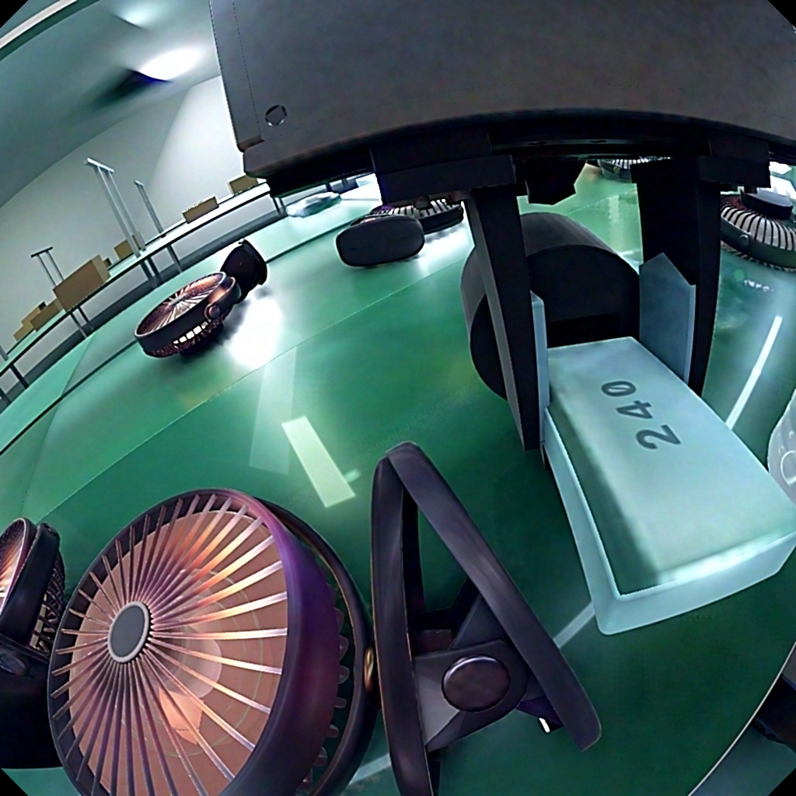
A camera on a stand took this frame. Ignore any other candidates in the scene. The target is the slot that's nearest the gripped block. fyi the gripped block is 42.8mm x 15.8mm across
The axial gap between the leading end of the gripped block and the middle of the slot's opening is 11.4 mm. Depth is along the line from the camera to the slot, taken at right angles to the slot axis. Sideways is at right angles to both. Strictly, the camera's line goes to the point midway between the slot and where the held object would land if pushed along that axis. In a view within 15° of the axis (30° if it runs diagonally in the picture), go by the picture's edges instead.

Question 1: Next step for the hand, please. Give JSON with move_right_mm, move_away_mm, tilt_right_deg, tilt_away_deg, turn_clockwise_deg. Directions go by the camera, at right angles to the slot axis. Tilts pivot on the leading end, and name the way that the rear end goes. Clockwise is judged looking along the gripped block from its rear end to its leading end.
{"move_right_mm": 0.2, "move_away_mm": -2.7, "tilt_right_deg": -6, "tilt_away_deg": 12, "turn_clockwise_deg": -1}

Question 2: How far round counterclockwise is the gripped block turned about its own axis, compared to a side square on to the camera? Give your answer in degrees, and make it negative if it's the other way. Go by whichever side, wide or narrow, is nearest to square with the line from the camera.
-33.9

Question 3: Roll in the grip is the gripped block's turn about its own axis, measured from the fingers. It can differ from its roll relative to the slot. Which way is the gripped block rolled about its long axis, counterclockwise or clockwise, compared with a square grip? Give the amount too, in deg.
0.5° counterclockwise

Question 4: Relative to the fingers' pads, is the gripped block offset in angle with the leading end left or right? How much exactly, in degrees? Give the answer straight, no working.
0.7° right

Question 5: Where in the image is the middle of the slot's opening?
(566,338)

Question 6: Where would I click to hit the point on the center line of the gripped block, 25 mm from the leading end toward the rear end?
(605,398)

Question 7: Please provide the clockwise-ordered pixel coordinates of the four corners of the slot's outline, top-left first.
(507,328), (621,312), (617,348), (511,365)

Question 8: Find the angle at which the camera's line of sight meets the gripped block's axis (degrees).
31.7

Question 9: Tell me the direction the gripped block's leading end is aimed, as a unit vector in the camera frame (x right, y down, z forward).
[0.09, -0.49, 0.87]

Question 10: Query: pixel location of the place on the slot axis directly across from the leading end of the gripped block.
(576,357)

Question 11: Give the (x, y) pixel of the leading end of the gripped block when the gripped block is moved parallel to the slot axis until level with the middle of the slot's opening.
(568,344)

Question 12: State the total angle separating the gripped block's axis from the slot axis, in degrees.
13.0
